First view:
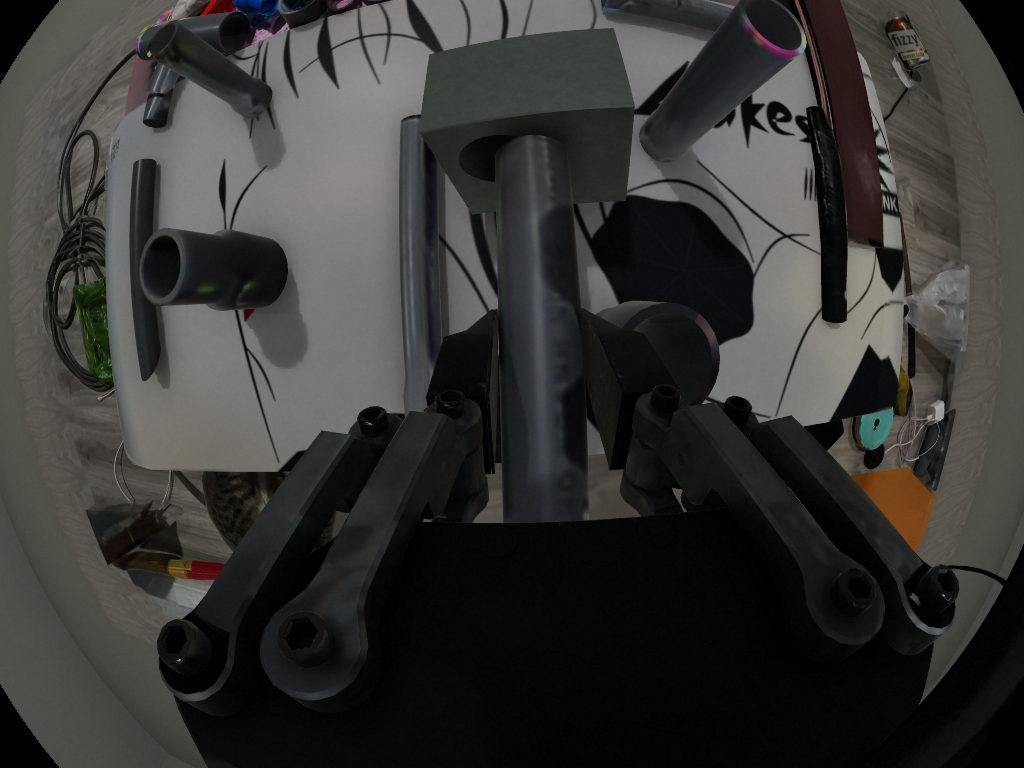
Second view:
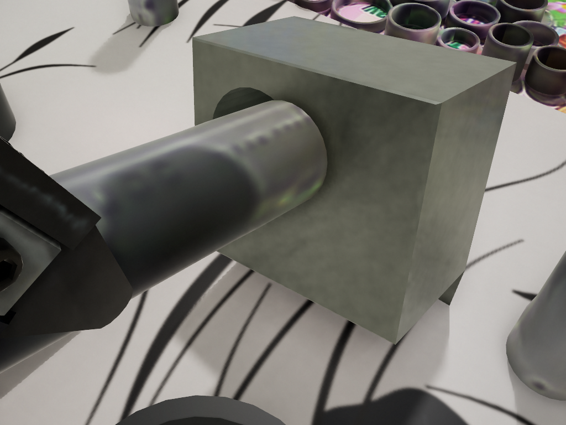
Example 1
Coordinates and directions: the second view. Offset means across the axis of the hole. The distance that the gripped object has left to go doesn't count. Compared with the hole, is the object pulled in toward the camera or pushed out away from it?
Pulled in
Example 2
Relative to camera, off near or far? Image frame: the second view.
Near
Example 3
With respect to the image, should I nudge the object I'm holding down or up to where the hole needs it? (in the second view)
up
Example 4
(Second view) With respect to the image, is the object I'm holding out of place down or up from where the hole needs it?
down
